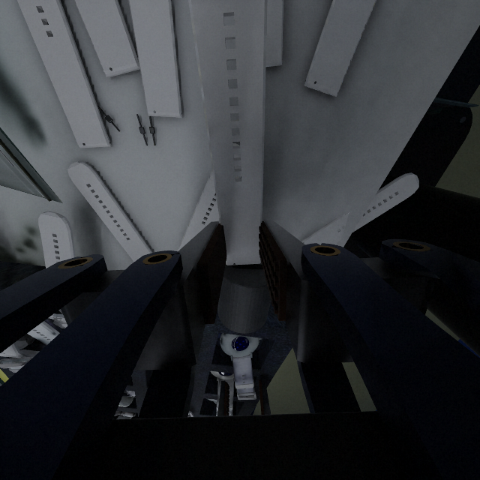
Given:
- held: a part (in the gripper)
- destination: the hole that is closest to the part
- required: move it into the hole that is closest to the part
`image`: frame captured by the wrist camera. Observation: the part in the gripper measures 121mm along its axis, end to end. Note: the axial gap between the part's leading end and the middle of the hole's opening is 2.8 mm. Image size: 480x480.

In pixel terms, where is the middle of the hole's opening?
(248,266)
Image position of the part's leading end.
(243,263)
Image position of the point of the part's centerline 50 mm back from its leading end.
(239,188)
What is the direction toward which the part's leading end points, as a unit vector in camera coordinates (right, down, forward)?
[0.05, 0.76, 0.65]
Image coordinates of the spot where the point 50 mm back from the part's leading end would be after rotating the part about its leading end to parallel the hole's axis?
(252,182)
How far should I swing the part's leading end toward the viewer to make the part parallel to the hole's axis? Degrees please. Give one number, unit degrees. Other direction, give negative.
11.8
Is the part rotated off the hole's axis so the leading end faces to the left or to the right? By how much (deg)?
Right, 6.6 deg
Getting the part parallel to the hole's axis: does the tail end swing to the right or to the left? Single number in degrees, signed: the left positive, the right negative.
-6.6
